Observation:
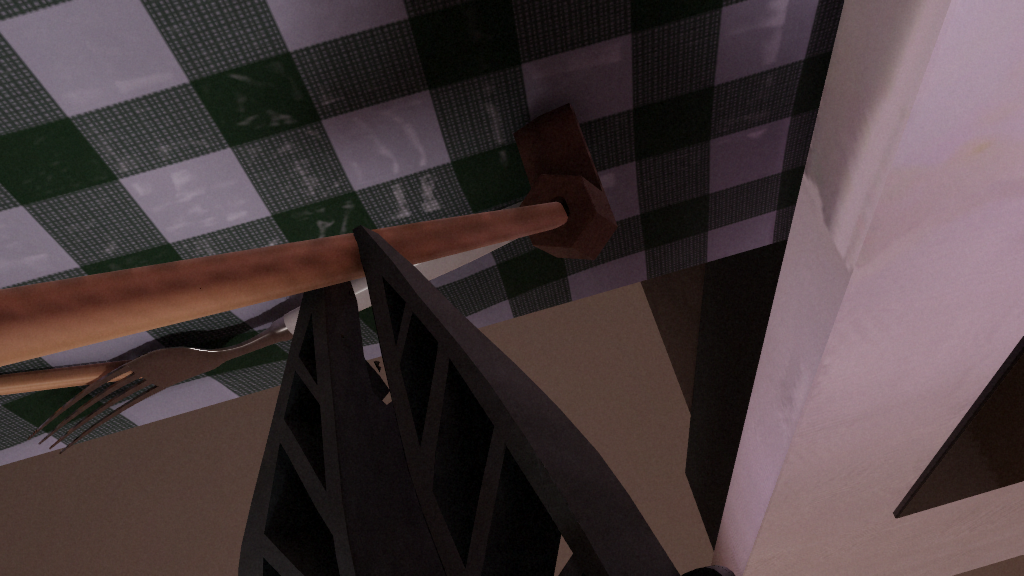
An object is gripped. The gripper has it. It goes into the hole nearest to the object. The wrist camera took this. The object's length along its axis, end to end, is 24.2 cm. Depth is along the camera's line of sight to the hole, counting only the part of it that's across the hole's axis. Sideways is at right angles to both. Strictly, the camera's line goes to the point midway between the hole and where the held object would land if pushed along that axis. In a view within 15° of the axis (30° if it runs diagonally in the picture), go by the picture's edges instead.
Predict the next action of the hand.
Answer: Swing the object's back end 9 degrees toward the top of the picture and 13 degrees to the far side, pivoting on its leading end. Move the object 1 mm toward the top of the picture and 5 mm to the far side. Then push it straight in.
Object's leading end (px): (555, 215)
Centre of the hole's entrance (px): (556, 210)
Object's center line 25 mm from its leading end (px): (529, 220)
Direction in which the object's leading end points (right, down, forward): [0.28, -0.12, 0.95]
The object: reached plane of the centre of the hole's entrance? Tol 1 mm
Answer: No
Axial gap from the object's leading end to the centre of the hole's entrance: 11 mm
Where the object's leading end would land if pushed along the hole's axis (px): (569, 223)
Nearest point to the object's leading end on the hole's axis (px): (541, 201)
